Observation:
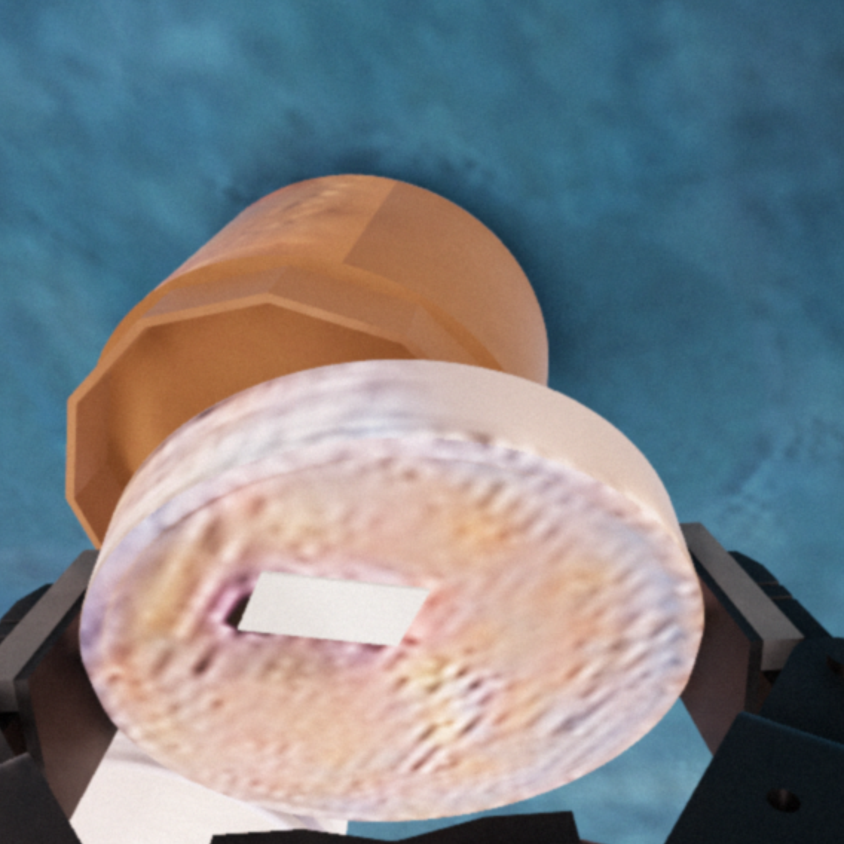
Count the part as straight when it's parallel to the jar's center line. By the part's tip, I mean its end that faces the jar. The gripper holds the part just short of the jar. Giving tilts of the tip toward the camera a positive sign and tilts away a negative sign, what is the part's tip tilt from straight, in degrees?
+3°

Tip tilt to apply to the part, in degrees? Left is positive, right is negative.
-12°

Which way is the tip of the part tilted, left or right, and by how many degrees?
Left, 12 degrees

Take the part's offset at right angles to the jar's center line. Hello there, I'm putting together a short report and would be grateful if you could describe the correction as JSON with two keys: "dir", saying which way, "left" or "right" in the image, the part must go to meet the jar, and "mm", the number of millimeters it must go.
{"dir": "left", "mm": 19.5}

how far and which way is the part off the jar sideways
19.5 mm right

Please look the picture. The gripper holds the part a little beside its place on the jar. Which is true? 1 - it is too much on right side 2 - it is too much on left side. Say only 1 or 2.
1
